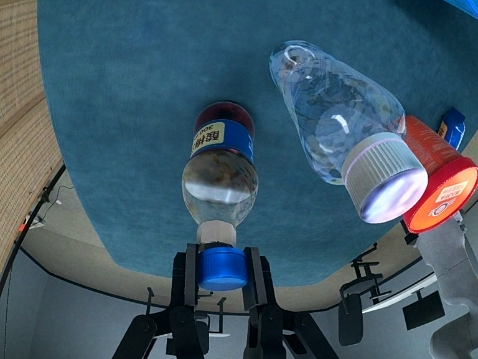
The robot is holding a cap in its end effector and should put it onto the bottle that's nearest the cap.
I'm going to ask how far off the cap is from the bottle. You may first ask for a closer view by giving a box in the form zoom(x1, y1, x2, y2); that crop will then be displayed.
zoom(180, 210, 280, 310)
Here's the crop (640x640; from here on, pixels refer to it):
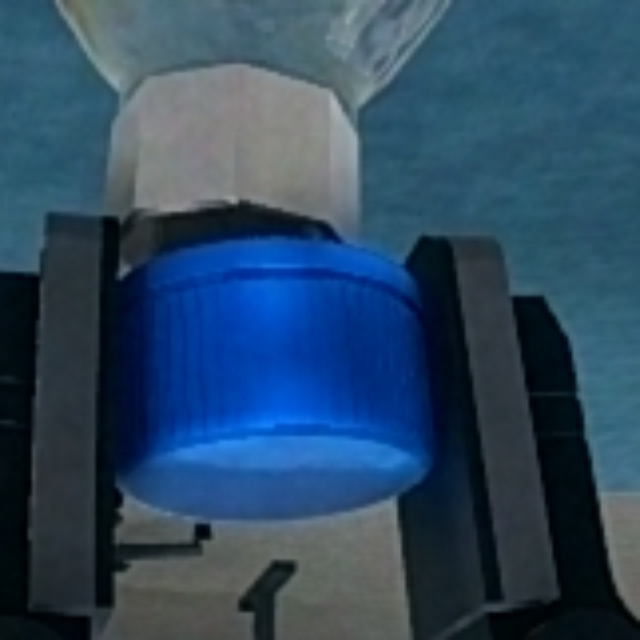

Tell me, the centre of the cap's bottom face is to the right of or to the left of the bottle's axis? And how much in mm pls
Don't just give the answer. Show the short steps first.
Leading end at (261, 308), bottle at (228, 259)
Gap along the axis ≈ 4.1 mm
Pushed straight on, it lands at (262, 270)
Its miss has a component of 35.3 px to the right
Scale that way ≈ 10.27 px/mm
Offset = 35.3 / 10.27 = 3.4 mm
=> Right, 3.4 mm

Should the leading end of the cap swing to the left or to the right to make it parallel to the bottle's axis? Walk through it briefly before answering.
Leading end at (261, 308)
10 mm back along its center line: (268, 403)
If it were straight, that would be at (258, 404)
The difference has a component of 9.8 px to the right
At about 10.77 px/mm, that's 9.8 / 10.77 = 0.9 mm
Its rear end leans asin(0.9 / 10) = 5° that way, so its leading end points to the left
=> Right

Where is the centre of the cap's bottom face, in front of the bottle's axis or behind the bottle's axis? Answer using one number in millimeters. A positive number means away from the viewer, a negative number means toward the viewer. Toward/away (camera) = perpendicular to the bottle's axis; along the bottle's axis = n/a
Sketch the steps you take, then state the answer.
Leading end at (261, 308), bottle at (228, 259)
Gap along the axis ≈ 4.1 mm
Pushed straight on, it lands at (262, 270)
Its miss has a component of 9.5 px away from the viewer
Scale that way ≈ 4.43 px/mm
Offset = 9.5 / 4.43 = 2.1 mm
=> 2.1

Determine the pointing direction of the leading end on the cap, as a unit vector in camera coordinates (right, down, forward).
[-0.10, -0.70, 0.71]

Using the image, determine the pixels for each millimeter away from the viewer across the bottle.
4.5

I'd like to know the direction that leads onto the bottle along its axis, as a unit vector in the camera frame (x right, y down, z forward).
[-0.01, -0.70, 0.71]

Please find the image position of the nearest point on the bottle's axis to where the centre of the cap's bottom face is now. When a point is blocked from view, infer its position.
(226, 297)
